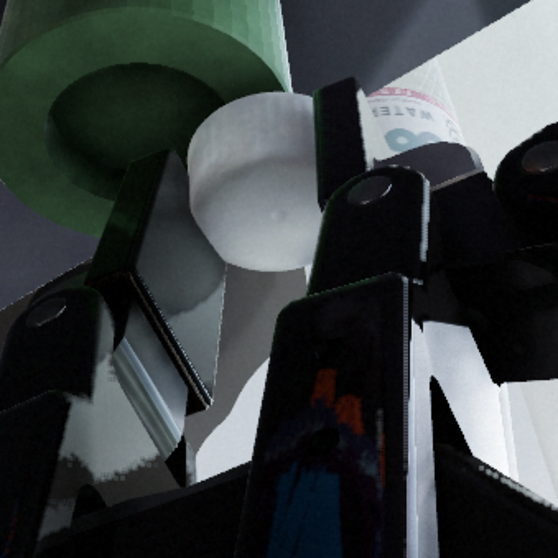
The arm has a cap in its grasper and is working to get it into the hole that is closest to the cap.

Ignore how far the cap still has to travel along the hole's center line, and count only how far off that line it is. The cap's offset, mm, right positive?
20.9 mm

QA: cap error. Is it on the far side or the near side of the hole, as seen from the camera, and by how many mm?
Far side, 3.5 mm

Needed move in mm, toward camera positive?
3.5 mm
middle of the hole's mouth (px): (140, 137)
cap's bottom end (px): (272, 157)
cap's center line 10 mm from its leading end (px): (277, 203)
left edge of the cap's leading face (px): (186, 160)
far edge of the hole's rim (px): (146, 203)
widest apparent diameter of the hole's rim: 190 px
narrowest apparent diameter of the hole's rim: 140 px
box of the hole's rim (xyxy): [44, 63, 234, 203]
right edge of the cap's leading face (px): (357, 154)
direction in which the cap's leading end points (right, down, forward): [-0.08, -0.61, 0.79]
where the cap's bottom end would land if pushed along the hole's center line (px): (271, 149)
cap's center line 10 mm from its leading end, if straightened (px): (277, 203)
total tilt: 0°
